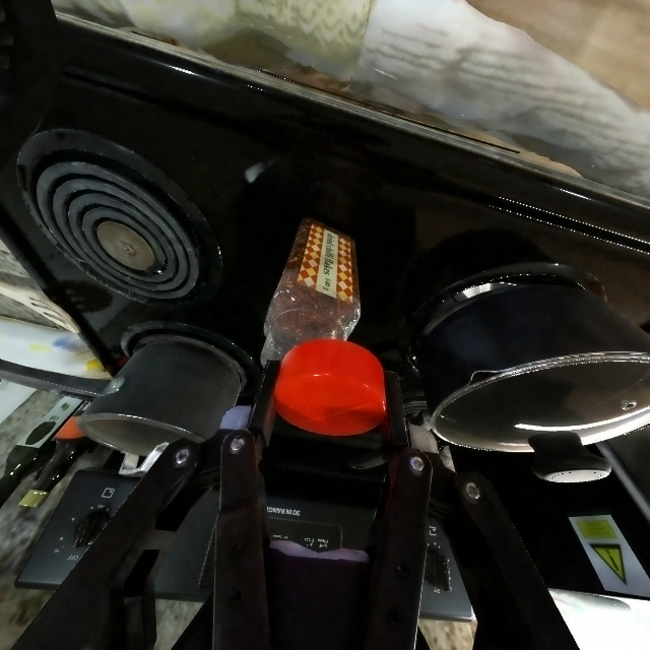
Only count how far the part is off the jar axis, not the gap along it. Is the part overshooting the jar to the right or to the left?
right
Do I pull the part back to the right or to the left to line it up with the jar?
left
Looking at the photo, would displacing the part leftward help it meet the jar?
Yes
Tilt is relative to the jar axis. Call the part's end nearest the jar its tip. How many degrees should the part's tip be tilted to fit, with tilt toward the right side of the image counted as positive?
-2°
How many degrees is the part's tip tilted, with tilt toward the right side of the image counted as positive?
2°
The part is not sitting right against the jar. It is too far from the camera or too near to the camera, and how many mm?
Too near to the camera, by 5.6 mm.
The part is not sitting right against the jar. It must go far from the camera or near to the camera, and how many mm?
Far from the camera, by 5.6 mm.
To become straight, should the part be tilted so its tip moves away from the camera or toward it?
It should be tilted so its tip moves toward the camera.
